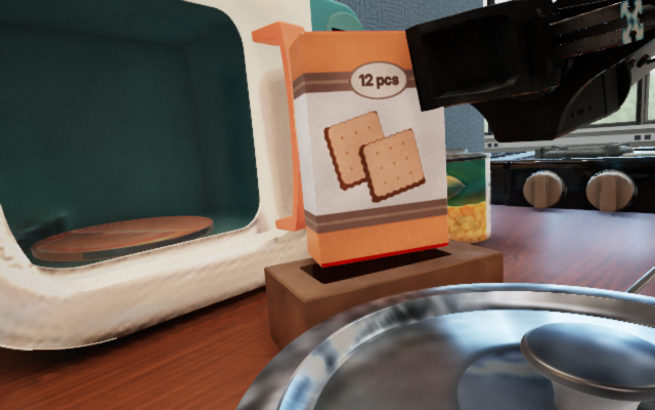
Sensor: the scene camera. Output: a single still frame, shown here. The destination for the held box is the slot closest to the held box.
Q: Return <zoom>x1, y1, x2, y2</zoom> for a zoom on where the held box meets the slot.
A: <zoom>190, 0, 580, 390</zoom>
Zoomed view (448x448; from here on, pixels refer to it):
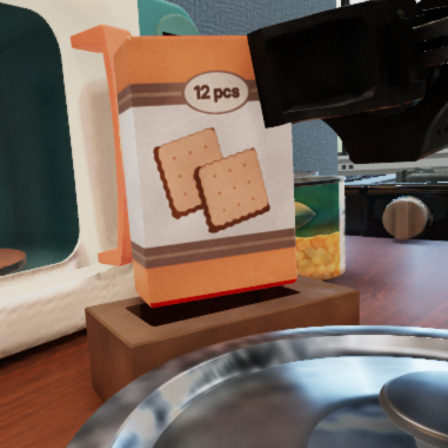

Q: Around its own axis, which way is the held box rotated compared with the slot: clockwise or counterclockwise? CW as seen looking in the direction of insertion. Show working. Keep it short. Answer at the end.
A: Across its lower end, its midline runs from (142, 301) to (283, 277)
Matched to the slot, that would run from (146, 304) to (276, 275)
So it's rolled about 9° clockwise
Answer: Clockwise

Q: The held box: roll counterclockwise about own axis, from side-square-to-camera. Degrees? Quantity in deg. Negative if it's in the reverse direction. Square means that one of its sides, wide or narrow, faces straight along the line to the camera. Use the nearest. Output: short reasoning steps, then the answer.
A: Across its lower end, its midline runs from (142, 301) to (283, 277)
Square to the camera, that would run from (140, 293) to (294, 285)
So it's rolled about 23° counterclockwise
Answer: 23

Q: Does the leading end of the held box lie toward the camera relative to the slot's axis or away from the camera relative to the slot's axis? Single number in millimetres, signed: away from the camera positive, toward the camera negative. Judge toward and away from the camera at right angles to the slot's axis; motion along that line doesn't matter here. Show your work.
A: Lower end at (215, 289), slot at (214, 299)
Gap along the axis ≈ 2.8 mm
Pushed straight in, it lands at (216, 297)
Its miss has a component of 1.9 px away from the camera
Scale that way ≈ 0.93 px/mm
Offset = 1.9 / 0.93 = 2.0 mm
Answer: 2.0

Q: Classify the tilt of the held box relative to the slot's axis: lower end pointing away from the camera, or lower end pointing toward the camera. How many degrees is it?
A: Away, 1°
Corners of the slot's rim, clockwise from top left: (123, 307), (259, 279), (302, 292), (153, 327)
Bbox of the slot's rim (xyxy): [123, 279, 302, 327]
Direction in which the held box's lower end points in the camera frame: [0.08, 0.98, 0.16]
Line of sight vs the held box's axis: 74°
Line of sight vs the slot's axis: 73°
